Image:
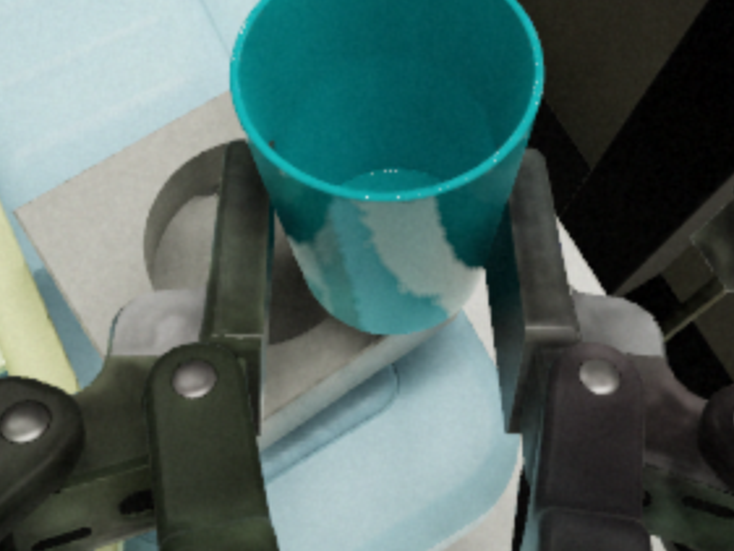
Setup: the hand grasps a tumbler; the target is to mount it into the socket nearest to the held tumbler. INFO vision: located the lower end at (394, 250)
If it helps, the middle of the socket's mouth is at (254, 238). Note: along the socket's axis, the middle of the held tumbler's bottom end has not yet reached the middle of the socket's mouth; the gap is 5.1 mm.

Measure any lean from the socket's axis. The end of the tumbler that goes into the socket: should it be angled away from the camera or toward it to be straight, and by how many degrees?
Away from the camera, 10°

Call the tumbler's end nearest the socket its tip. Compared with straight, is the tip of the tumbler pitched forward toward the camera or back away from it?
The tip is pitched forward toward the camera.

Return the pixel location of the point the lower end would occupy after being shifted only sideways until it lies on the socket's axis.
(254, 229)

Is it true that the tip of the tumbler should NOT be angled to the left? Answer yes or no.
no

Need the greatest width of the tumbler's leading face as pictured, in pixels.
185 px

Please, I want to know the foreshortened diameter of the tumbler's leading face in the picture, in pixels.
165 px

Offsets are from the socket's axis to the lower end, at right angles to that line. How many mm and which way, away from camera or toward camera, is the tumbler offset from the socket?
1.1 mm toward the camera.

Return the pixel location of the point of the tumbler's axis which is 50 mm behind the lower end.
(387, 76)

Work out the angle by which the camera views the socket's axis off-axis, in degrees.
18 degrees

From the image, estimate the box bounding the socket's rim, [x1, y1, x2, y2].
[143, 138, 362, 346]

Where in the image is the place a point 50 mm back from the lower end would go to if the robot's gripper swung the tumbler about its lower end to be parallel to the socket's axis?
(428, 136)

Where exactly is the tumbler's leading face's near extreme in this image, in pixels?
(385, 337)

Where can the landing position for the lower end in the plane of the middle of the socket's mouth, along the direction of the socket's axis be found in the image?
(391, 259)

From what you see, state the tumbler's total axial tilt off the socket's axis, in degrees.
12 degrees
